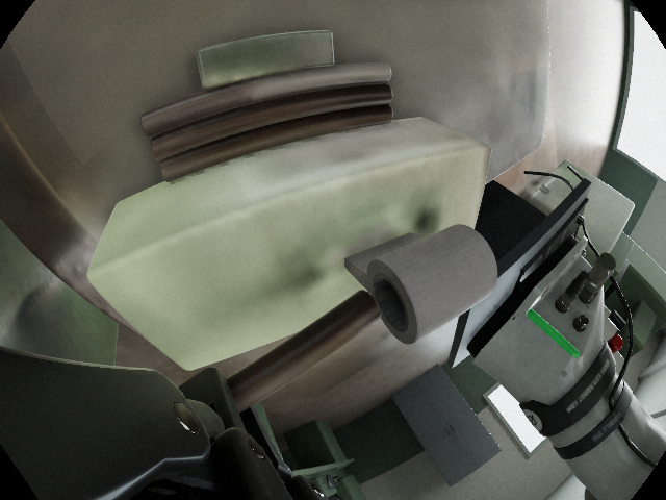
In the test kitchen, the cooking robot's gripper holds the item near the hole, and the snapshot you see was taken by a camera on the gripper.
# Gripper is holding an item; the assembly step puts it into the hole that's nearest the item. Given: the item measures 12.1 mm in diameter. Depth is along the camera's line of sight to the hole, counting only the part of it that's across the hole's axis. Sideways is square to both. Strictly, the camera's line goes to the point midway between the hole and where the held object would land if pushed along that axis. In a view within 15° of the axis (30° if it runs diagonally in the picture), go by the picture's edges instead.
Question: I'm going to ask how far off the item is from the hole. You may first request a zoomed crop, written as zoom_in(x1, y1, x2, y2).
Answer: zoom_in(260, 190, 480, 410)
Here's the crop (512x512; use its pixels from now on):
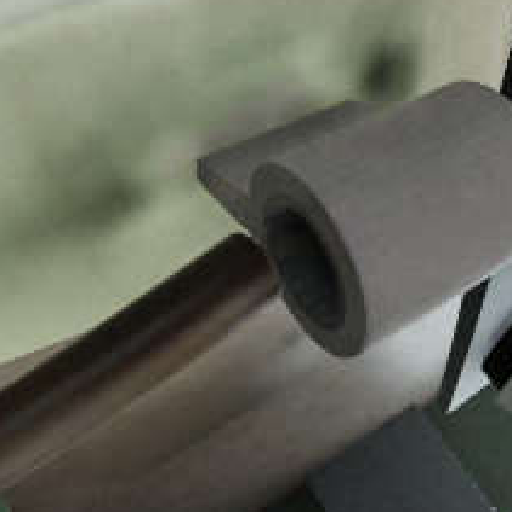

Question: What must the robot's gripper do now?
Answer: Tilt the item's rear end 12° up in the image, pivoting on its leading end. Shift the item 3 mm down in the image and 7 mm closer to the camera. Then push it straight in.
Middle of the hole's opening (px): (302, 263)
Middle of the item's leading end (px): (259, 261)
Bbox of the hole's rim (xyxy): [269, 204, 338, 319]
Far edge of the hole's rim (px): (282, 271)
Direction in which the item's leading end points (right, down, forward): [0.80, -0.51, 0.30]
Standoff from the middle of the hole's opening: 3 mm
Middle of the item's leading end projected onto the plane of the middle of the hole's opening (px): (277, 253)
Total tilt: 12°
